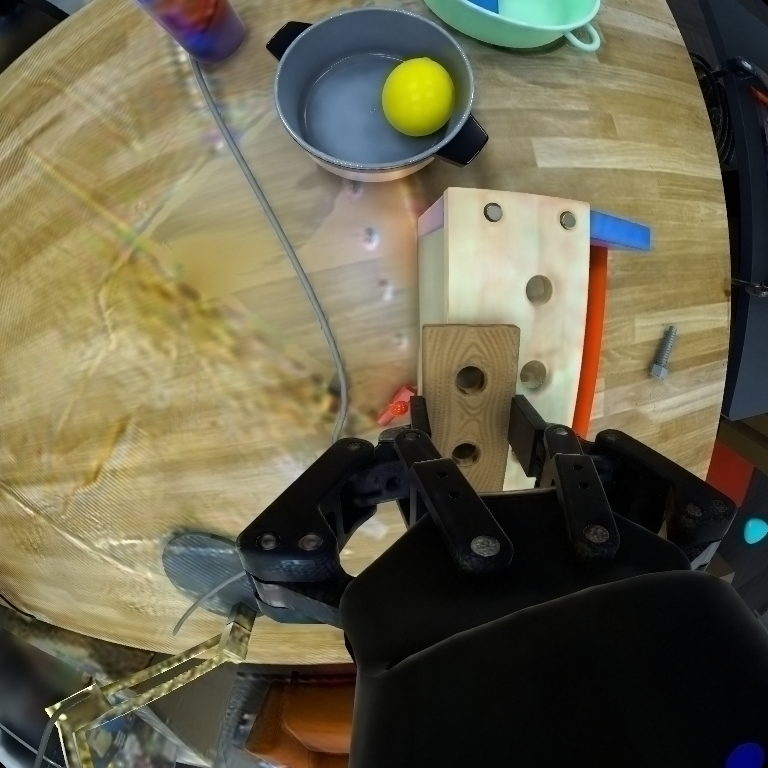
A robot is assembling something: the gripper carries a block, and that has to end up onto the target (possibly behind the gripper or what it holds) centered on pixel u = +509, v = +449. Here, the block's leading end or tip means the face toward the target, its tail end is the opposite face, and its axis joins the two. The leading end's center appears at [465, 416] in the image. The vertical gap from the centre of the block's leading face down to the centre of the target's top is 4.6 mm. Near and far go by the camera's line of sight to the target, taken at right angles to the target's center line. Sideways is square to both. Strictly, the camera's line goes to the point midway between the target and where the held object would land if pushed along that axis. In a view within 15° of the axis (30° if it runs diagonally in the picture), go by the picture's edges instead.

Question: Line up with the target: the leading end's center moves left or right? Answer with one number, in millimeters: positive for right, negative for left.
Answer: 9.5

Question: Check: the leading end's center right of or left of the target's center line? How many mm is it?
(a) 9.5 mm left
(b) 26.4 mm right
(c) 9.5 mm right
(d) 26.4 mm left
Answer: a

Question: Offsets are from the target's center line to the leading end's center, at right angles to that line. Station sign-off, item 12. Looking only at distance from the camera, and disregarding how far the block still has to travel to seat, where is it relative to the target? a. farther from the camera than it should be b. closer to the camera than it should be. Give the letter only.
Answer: b

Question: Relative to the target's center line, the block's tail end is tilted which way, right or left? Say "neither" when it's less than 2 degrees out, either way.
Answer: Left

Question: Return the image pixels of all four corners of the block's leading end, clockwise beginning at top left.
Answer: [422, 323], [516, 324], [498, 490], [419, 493]

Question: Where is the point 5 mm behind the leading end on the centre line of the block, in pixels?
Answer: [467, 420]

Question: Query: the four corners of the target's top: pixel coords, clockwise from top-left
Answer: [446, 185], [591, 201], [527, 596], [429, 608]

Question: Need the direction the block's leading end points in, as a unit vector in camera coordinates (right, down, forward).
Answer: [0.05, -0.34, 0.94]

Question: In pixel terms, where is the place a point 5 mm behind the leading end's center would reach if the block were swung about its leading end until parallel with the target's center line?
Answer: [468, 420]

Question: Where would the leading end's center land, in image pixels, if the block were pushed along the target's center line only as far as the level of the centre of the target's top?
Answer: [463, 412]

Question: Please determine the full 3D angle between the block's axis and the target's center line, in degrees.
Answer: 4 degrees
